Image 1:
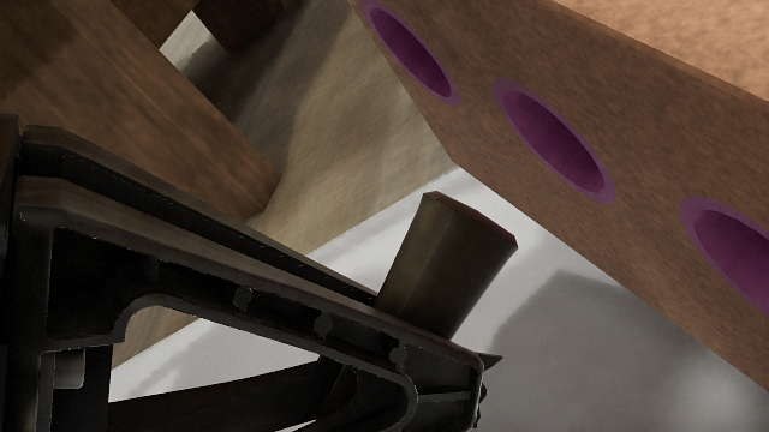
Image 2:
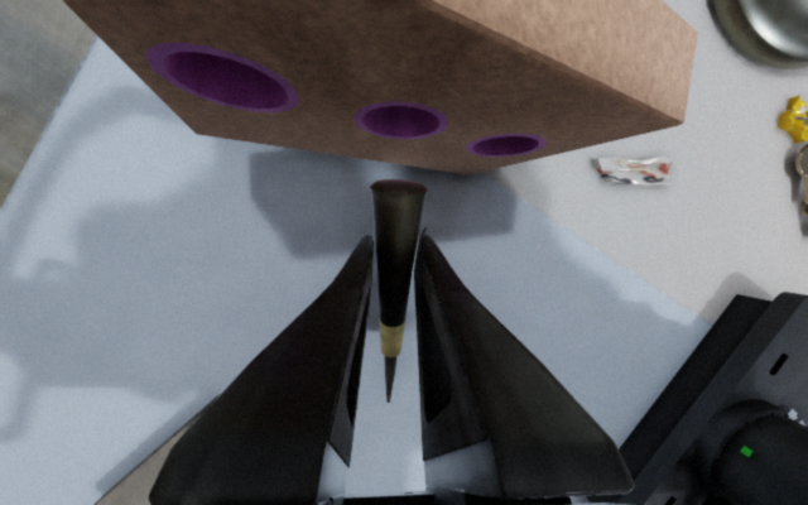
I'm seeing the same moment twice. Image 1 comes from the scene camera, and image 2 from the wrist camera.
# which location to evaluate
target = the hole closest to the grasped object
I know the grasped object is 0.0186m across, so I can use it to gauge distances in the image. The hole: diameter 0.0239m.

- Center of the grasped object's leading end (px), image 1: (476, 209)
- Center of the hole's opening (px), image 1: (552, 141)
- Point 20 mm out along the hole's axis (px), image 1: (468, 221)
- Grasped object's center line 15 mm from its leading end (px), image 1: (432, 286)
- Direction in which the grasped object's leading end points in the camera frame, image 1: [0.50, -0.86, -0.03]
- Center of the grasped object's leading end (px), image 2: (399, 181)
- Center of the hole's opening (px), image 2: (401, 123)
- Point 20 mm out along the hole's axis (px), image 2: (398, 189)
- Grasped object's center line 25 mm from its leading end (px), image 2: (395, 252)
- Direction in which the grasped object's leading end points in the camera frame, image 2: [0.06, -0.91, -0.41]
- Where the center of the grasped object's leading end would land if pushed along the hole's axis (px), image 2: (401, 123)
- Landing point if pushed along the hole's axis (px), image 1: (550, 139)
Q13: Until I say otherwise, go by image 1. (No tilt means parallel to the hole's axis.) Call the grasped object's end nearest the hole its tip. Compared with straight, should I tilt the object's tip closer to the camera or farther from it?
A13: Farther from the camera.
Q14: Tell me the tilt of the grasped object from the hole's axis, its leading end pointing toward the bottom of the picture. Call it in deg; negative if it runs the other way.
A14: -16
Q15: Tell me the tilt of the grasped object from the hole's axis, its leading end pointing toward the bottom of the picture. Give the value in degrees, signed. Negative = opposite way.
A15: -16
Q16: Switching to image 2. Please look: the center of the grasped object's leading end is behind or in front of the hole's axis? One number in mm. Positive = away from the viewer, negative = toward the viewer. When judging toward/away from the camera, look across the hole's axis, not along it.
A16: -0.6
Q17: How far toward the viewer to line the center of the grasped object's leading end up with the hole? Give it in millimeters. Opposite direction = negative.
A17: -0.6
